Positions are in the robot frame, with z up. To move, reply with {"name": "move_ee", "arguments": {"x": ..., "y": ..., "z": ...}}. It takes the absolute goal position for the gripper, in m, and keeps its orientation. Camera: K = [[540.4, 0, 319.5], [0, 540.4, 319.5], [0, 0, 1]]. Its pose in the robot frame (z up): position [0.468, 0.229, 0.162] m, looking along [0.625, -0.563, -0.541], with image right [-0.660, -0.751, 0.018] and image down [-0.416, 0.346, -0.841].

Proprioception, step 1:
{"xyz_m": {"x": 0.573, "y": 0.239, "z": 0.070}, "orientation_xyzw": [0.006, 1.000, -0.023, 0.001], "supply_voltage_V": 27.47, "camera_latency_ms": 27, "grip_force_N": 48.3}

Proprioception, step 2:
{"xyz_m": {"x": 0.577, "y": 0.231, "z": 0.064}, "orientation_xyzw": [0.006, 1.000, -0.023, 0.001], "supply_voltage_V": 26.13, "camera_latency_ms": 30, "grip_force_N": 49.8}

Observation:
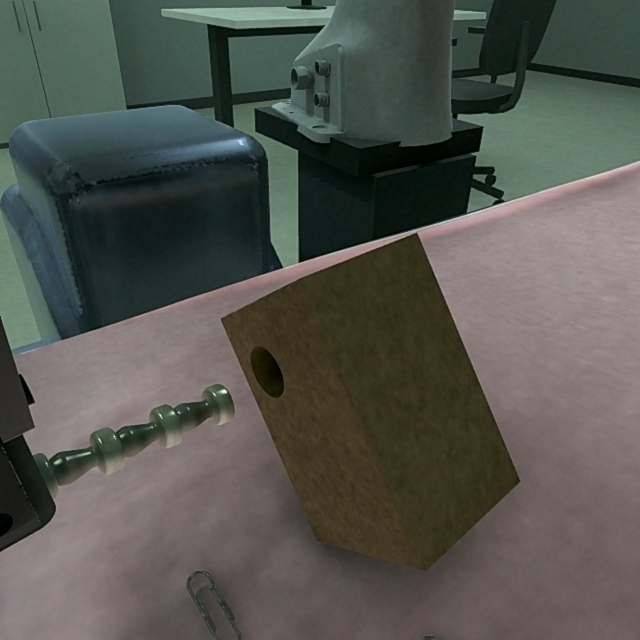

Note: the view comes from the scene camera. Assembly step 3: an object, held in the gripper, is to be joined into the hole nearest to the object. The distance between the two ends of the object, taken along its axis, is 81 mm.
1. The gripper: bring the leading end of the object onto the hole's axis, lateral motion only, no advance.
{"name": "move_ee", "arguments": {"x": 0.578, "y": 0.231, "z": 0.066}}

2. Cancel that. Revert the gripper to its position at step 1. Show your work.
Now at {"x": 0.577, "y": 0.231, "z": 0.064}
Move by {"x": -0.004, "y": 0.008, "z": 0.006}
x: 0.577 - 0.004 = 0.573
y: 0.231 + 0.008 = 0.239
z: 0.064 + 0.006 = 0.070
Final answer: {"name": "move_ee", "arguments": {"x": 0.573, "y": 0.239, "z": 0.070}}
